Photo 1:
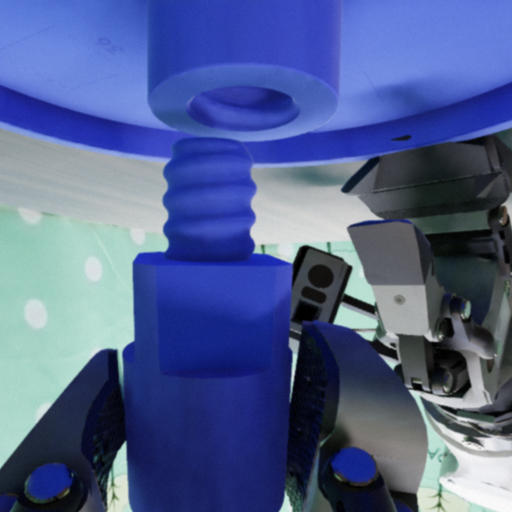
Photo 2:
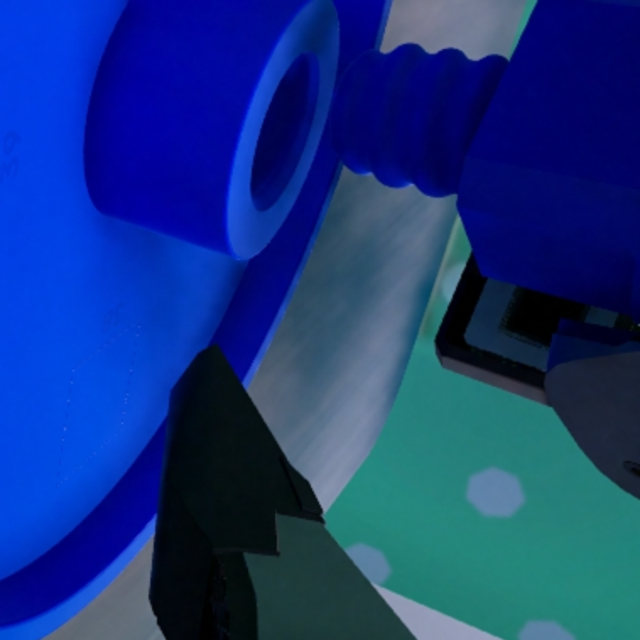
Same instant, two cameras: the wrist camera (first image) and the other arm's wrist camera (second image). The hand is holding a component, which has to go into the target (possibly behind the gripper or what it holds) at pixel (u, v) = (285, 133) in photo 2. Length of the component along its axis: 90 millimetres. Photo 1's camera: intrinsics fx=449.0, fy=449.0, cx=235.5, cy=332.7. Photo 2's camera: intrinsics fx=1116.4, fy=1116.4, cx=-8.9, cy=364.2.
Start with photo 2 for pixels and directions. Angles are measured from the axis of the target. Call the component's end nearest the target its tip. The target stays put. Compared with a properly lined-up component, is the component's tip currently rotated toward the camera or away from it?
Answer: The tip is rotated 9° away from the camera.
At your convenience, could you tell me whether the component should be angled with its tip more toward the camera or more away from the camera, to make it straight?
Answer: Toward
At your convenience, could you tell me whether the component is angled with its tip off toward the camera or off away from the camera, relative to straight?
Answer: Away
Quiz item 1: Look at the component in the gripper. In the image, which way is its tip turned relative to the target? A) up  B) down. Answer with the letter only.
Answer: B
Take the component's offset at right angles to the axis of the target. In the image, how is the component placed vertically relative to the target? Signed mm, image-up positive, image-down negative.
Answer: +6.9 mm
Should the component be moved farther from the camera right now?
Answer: No
